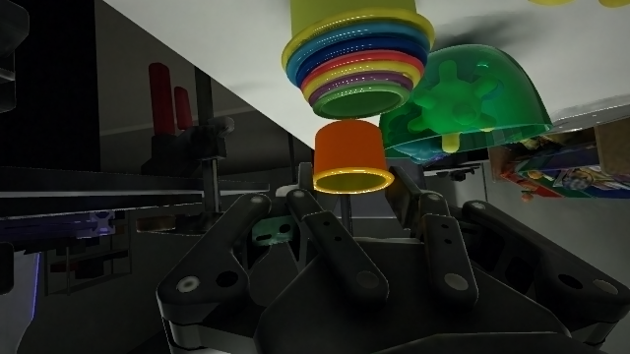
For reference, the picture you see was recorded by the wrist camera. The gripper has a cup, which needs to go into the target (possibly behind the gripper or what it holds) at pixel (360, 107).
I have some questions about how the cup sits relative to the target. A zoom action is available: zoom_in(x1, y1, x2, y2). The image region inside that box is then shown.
zoom_in(270, 50, 420, 200)
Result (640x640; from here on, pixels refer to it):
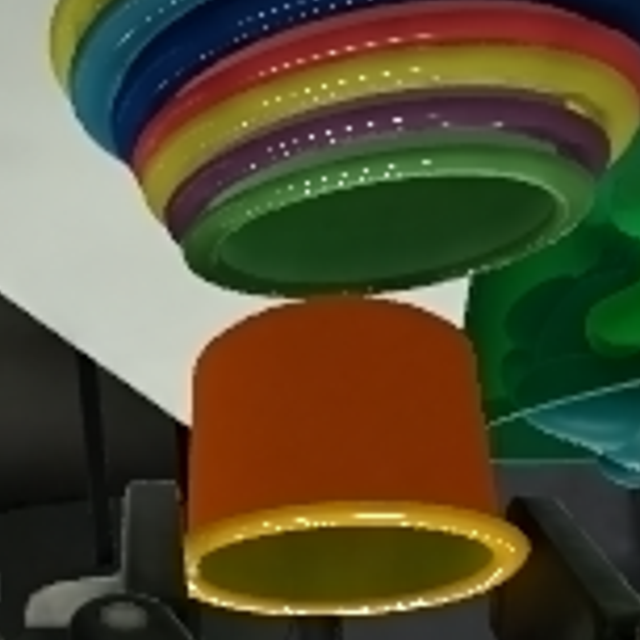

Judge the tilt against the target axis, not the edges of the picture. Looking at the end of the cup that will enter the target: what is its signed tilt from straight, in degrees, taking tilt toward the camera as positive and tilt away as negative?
-14°

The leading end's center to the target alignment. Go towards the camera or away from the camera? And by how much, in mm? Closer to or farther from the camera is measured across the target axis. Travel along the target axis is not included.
Towards, 17 mm

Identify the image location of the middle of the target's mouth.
[384, 243]

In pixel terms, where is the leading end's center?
[331, 356]

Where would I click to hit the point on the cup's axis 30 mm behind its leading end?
[340, 547]

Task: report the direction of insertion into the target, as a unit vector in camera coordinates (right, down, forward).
[-0.09, -0.99, 0.07]

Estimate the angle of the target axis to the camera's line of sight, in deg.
73°

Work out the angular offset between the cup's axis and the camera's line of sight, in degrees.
64°

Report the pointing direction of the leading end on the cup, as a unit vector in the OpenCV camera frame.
[-0.01, -0.95, 0.30]

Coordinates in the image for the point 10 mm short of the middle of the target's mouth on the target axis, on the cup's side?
[391, 316]

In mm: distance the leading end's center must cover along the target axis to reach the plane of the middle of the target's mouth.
11 mm

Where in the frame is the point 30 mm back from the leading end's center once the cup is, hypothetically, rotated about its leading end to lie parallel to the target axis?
[351, 555]

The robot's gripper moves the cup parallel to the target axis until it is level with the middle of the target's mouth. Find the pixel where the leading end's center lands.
[324, 285]

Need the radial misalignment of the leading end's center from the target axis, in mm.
19 mm

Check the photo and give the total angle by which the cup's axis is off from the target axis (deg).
14°
